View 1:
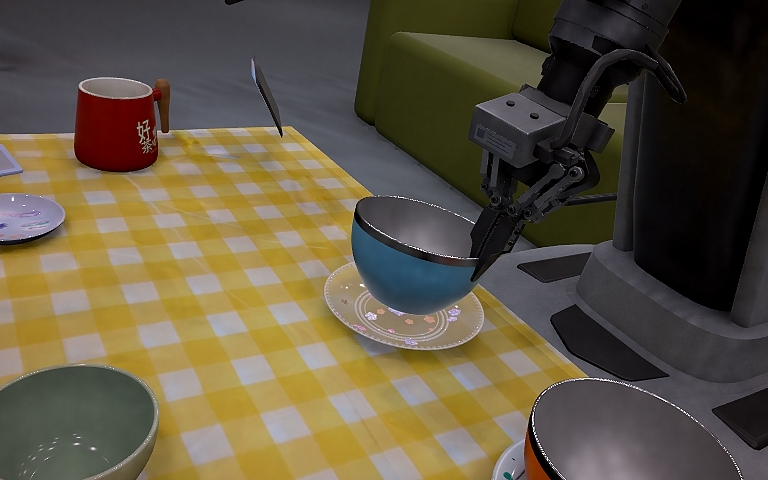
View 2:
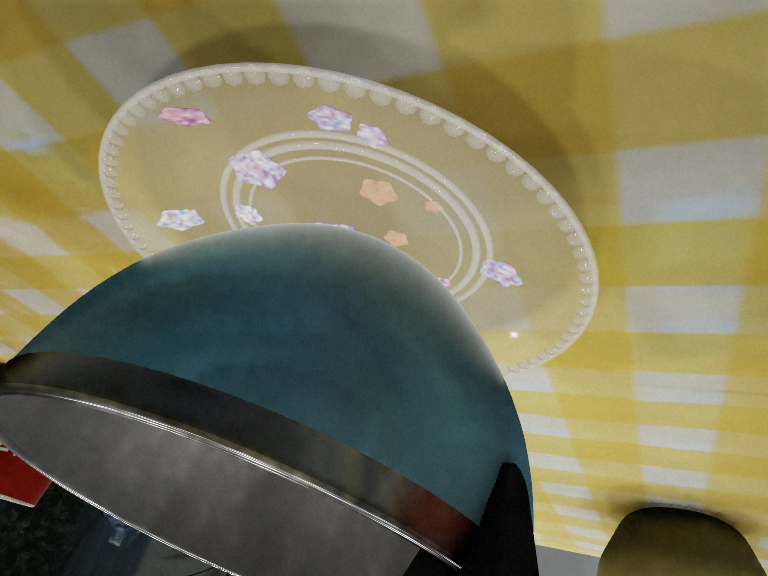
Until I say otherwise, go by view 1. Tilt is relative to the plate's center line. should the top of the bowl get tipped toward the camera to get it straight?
yes
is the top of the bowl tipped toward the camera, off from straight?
no
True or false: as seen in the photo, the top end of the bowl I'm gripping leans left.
False
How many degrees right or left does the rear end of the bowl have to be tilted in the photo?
5° left.
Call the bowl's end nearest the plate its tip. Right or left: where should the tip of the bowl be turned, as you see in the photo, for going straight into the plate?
right
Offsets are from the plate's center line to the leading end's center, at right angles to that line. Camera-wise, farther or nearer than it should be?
Nearer
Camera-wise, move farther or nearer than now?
Farther
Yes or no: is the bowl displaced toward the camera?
Yes
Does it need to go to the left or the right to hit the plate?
right
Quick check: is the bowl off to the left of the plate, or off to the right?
It's off to the left.
